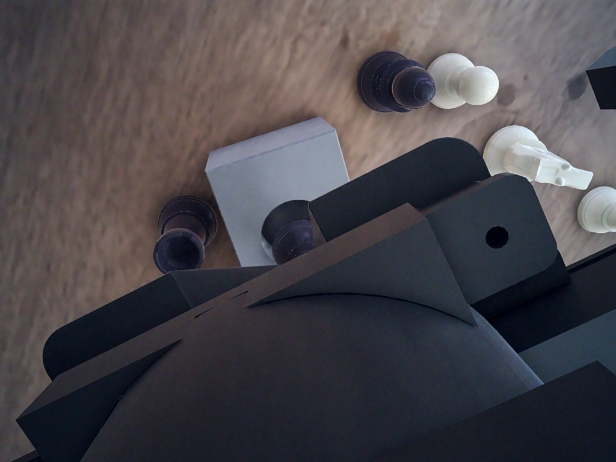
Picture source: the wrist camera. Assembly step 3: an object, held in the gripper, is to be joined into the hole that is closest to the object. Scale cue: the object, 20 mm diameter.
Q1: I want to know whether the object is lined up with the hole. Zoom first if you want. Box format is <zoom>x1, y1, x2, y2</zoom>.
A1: <zoom>210, 160, 380, 330</zoom>
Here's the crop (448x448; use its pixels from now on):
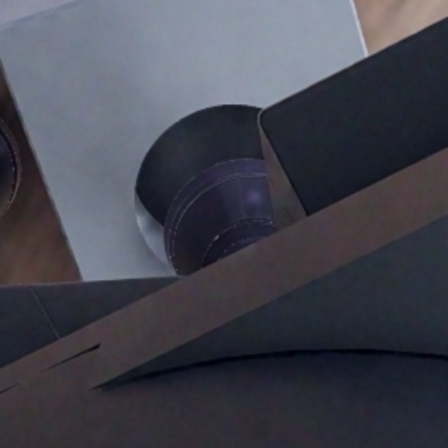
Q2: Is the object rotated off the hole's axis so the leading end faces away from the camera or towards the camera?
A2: Towards
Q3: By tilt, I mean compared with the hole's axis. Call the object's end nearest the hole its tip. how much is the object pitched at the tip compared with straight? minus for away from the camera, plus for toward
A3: +3°
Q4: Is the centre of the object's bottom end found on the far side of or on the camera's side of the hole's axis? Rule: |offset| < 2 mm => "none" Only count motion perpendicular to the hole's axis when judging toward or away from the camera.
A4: Far side
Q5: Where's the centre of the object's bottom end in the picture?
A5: [243, 233]
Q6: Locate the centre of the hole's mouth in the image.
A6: [230, 197]
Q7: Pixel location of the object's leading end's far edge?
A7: [266, 301]
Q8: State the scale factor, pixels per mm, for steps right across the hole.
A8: 8.0
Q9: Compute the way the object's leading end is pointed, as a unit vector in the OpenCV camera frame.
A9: [-0.13, -0.37, 0.92]
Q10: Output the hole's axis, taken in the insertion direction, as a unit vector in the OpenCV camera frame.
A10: [-0.12, -0.32, 0.94]
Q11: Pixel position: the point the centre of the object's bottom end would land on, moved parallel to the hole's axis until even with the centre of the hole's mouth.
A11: [241, 224]
